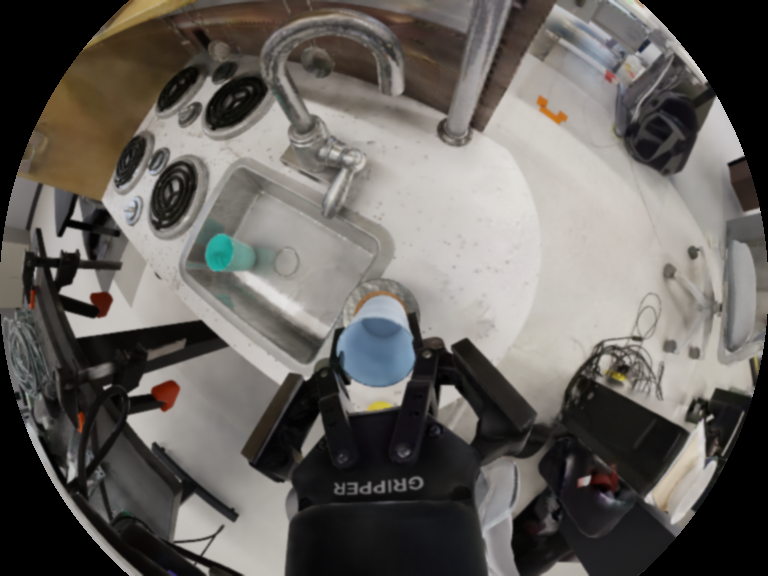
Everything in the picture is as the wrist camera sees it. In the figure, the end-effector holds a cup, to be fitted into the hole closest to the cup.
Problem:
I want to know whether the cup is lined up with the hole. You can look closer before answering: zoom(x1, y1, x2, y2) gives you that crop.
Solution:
zoom(330, 270, 430, 370)
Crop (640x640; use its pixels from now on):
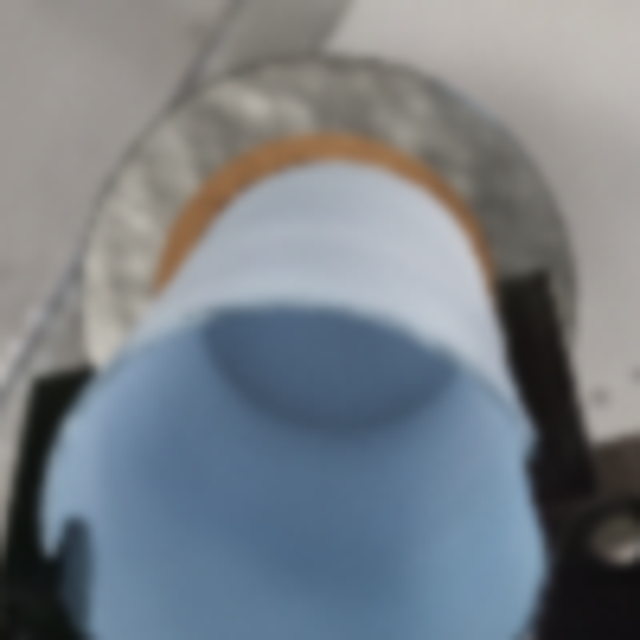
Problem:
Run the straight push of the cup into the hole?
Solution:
Not yet. Swing the cup's back end 14 deg toward the top of the picture, pivoting on its leading end. Move the cup 0.0028 m to the left and 0.0024 m toward the bottom of the picture. Then guide it straight in.
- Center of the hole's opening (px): (324, 305)
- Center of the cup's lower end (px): (337, 300)
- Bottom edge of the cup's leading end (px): (339, 435)
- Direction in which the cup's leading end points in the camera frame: [0.05, -0.23, 0.97]
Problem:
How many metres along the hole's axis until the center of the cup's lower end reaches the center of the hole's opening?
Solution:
Can't tell exactly from nearly end-on: about 0.0000 to 0.0250 m. A side view would help.
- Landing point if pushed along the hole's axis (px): (344, 288)
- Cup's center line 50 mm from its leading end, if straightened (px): (307, 346)
